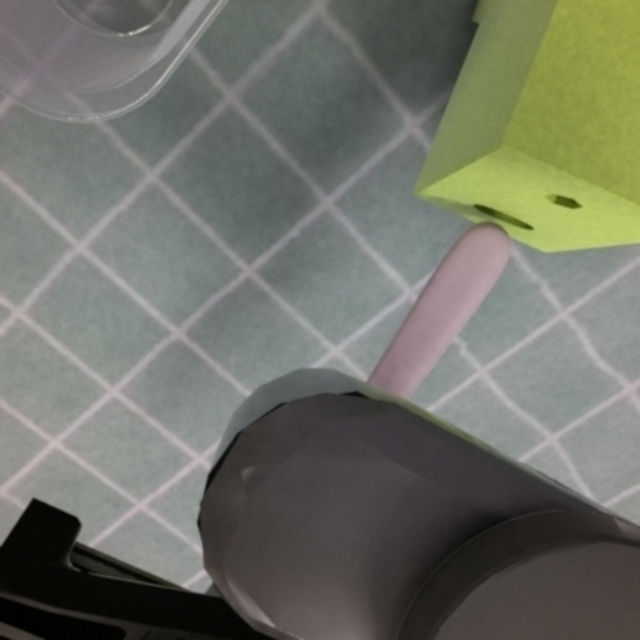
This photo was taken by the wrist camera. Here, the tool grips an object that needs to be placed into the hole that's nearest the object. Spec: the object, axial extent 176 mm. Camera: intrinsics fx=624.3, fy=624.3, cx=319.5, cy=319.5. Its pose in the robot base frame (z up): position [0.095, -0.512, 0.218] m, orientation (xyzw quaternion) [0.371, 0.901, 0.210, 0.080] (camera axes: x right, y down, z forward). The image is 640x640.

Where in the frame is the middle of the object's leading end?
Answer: (500, 225)

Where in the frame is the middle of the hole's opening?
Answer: (503, 217)

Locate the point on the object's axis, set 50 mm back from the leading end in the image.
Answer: (400, 366)

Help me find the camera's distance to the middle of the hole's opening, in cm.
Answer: 18.1 cm

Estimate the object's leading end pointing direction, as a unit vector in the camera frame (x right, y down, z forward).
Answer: [0.51, -0.80, -0.31]

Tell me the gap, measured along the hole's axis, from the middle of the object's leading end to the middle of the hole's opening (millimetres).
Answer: 2 mm

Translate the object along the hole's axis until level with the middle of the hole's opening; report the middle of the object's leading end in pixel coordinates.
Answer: (503, 217)

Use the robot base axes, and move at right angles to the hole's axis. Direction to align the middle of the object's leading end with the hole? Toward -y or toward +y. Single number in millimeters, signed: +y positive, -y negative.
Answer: 0

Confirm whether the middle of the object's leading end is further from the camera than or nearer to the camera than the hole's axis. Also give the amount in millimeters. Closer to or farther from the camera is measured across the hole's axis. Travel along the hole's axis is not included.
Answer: 0 mm

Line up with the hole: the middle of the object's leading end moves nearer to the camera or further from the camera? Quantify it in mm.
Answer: 0 mm

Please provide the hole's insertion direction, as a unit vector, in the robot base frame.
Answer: [-0.86, -0.34, -0.39]

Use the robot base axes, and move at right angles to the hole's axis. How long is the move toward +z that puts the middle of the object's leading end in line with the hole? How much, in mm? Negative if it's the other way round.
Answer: 0

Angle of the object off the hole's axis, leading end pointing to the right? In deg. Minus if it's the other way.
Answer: 13.6

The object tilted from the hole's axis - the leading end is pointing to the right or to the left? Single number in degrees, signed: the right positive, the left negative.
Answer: 13.6

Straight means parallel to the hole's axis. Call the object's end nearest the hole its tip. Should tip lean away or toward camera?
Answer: away

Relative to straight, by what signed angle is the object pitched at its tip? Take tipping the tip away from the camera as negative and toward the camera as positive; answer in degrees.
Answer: +15.4°

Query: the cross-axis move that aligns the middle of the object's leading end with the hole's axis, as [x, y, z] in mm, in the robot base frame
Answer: [0.0, 0.2, -0.2]

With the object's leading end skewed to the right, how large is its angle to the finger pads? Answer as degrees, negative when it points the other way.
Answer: -0.2

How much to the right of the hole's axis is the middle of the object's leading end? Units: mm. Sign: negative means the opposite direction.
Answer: 0
